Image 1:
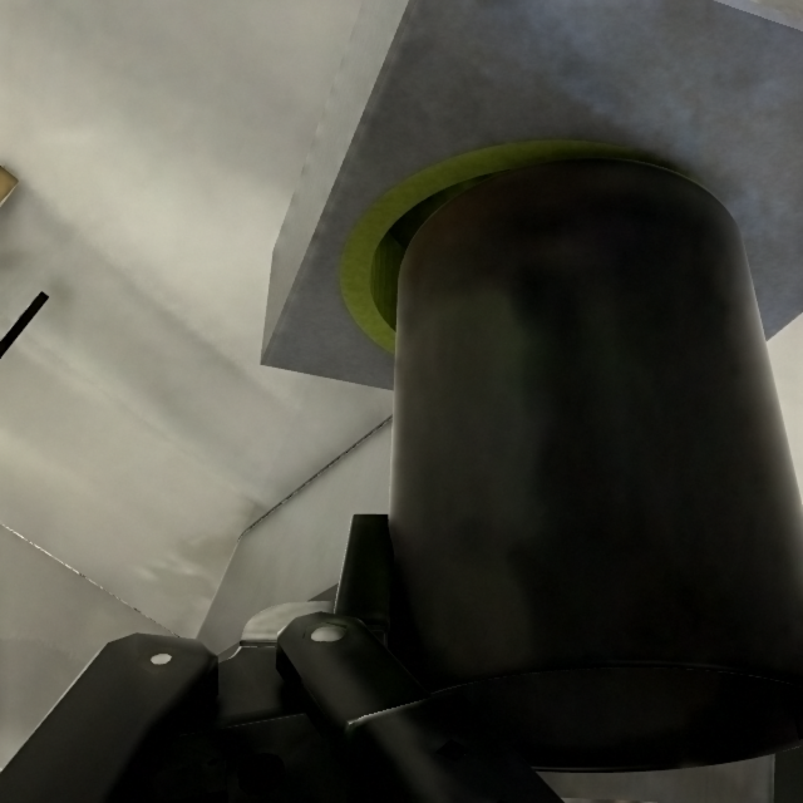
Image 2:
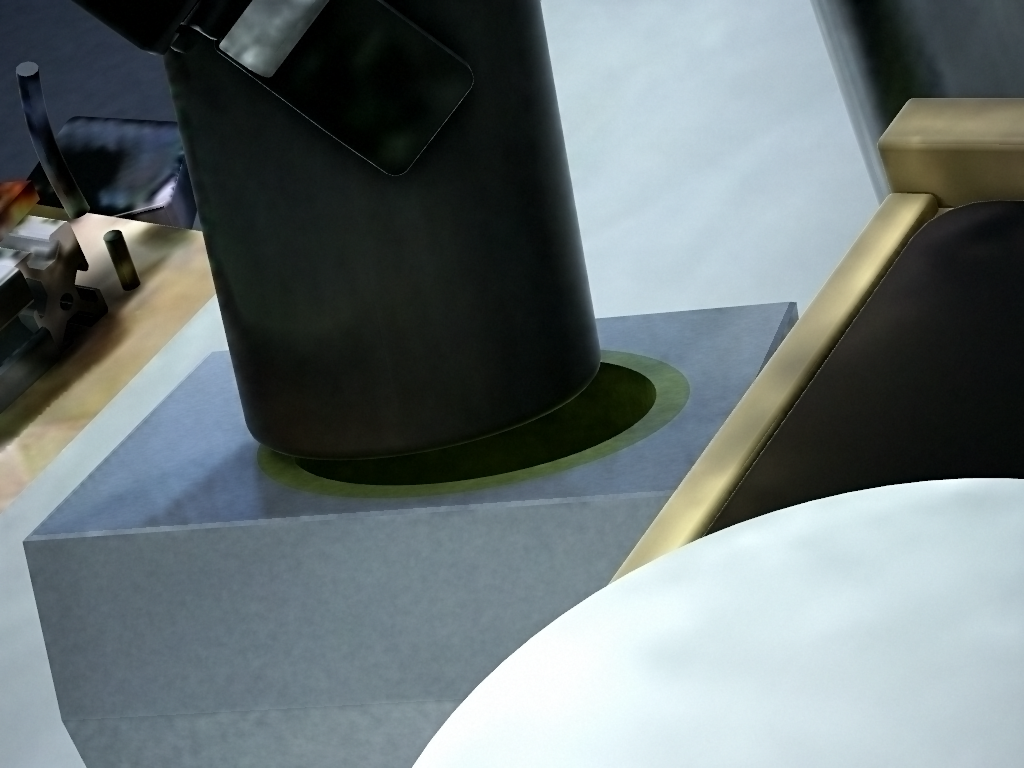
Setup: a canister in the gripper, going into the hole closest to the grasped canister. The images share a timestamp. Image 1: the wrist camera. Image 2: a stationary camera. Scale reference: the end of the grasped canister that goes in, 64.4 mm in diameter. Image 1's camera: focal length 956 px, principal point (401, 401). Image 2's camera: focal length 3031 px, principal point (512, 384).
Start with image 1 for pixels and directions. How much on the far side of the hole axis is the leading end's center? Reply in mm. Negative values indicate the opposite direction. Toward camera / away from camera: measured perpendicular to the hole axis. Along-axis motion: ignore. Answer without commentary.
-6.4
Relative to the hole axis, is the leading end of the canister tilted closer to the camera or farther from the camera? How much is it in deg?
Farther, 1°
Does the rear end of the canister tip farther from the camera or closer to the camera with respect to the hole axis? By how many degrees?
Closer, 1°
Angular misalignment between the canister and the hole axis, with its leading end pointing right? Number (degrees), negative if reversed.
0
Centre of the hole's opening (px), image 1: (533, 283)
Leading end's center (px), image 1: (566, 275)
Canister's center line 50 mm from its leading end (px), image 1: (587, 517)
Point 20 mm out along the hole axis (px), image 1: (538, 369)
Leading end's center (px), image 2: (425, 399)
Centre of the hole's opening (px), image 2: (472, 418)
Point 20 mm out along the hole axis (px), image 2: (454, 311)
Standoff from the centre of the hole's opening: 3.4 mm
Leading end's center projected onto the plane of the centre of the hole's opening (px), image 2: (429, 417)
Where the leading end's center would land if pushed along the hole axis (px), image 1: (565, 260)
